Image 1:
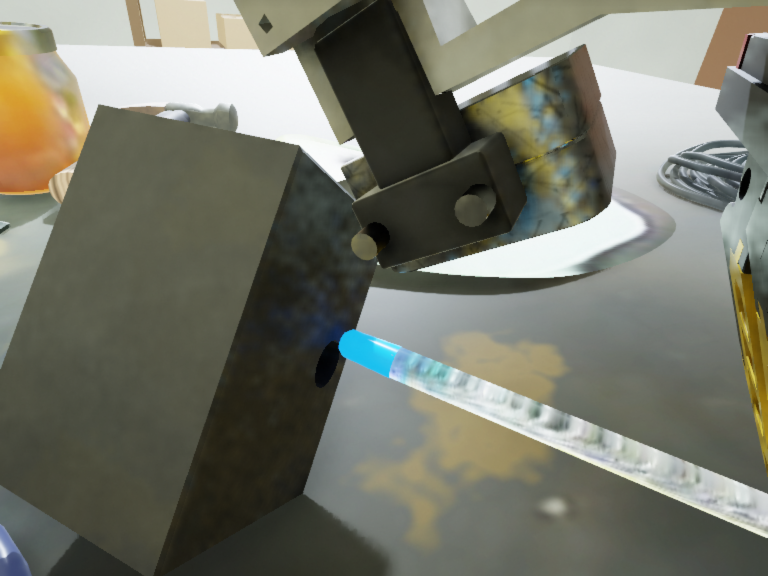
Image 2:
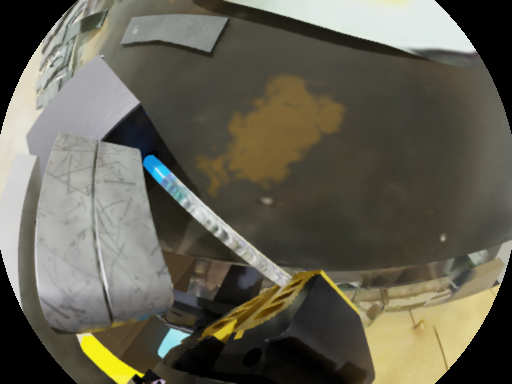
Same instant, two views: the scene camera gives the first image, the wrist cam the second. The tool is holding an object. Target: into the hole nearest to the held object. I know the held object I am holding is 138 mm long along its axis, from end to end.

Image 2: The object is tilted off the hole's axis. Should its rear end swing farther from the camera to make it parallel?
no
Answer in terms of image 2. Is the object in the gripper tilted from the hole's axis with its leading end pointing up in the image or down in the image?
down
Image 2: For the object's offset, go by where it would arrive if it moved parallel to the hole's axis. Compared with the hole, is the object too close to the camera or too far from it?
Too close
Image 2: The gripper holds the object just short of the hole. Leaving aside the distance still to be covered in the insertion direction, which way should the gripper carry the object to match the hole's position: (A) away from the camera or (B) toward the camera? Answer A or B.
A
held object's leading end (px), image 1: [343, 340]
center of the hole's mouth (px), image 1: [327, 364]
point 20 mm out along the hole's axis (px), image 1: [398, 390]
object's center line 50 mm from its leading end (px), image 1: [535, 420]
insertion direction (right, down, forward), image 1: [-0.91, -0.27, 0.32]
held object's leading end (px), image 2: [147, 158]
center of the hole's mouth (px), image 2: [149, 159]
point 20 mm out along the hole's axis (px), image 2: [172, 185]
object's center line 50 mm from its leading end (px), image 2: [218, 227]
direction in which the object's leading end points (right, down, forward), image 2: [-0.72, -0.68, -0.15]
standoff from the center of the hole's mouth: 0.22 cm
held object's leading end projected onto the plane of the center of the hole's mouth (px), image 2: [144, 155]
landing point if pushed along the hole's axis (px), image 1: [335, 338]
